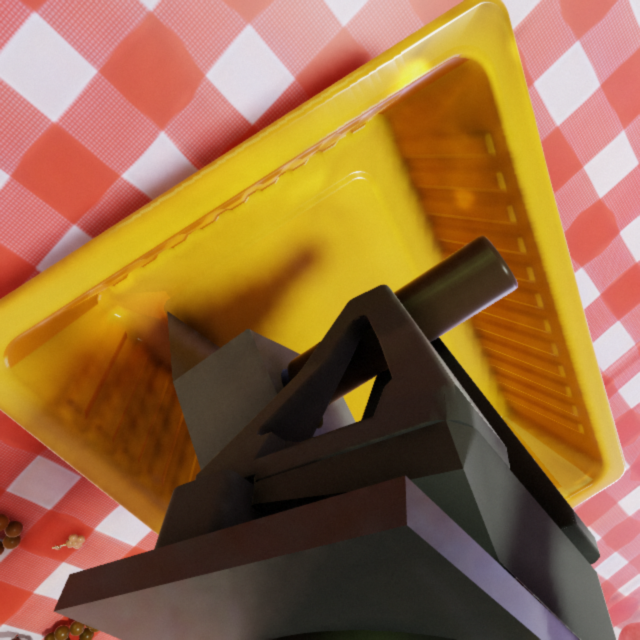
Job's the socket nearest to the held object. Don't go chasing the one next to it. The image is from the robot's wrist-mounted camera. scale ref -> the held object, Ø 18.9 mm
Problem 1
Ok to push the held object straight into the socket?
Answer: No. Swing the held object's rear end 2° farther from the camera, pivoting on its leading end. Shift the held object 2.9 mm down in the image and 2.1 mm farther from the camera. Then slide it straight in.
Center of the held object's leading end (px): (303, 386)
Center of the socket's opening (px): (302, 397)
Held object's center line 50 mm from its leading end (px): (432, 304)
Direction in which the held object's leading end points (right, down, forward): [-0.80, 0.54, 0.27]
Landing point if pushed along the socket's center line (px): (296, 391)
